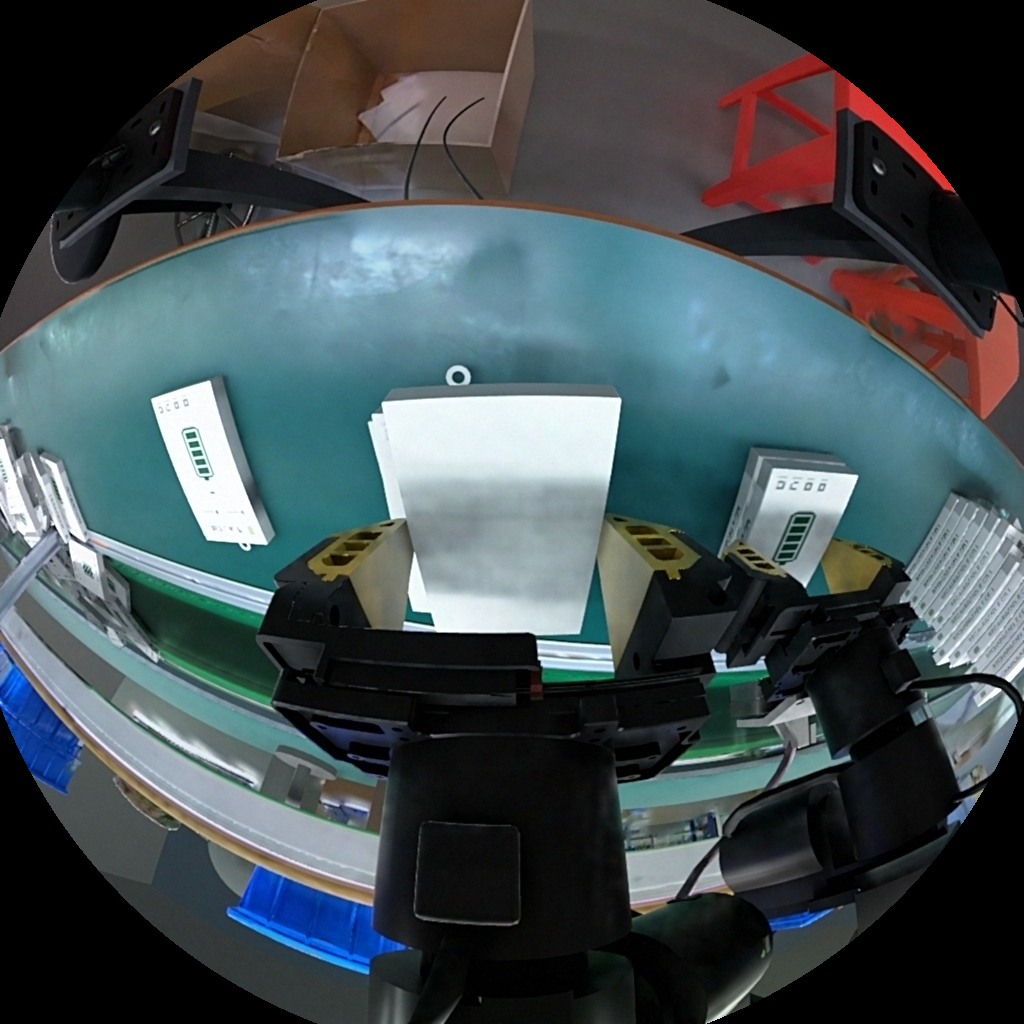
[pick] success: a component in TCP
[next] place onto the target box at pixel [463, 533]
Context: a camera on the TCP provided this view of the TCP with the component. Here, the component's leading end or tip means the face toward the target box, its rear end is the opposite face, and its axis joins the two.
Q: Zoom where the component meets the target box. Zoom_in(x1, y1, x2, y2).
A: zoom_in(200, 150, 720, 670)
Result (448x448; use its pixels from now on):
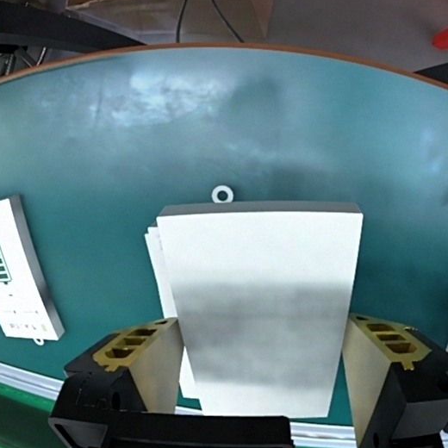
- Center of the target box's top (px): (226, 330)
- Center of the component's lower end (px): (263, 326)
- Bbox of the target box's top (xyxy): [146, 226, 296, 404]
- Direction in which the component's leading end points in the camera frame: [0.00, -0.62, 0.78]
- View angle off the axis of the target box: 39 degrees
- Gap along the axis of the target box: 21.3 mm
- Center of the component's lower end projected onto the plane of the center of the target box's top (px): (266, 303)
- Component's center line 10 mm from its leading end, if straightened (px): (261, 338)
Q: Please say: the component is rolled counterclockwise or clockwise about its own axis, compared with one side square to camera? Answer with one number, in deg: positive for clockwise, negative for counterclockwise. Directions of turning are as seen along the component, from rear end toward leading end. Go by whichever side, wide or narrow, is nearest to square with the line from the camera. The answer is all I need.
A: -3
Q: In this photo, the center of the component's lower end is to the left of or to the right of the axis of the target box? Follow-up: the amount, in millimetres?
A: 19.4 mm right
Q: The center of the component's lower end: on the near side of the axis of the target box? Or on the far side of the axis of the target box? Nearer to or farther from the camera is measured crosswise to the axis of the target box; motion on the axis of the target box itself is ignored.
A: Near side
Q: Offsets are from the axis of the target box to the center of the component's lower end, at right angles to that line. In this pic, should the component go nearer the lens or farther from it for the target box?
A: Farther
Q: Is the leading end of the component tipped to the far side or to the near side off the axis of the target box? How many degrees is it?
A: 4 degrees to the near side
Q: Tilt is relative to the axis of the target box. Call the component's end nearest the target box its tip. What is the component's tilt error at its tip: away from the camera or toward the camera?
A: The tip is off by 4° toward the camera.
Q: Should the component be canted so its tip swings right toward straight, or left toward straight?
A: Right
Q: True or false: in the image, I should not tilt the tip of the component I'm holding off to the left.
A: True
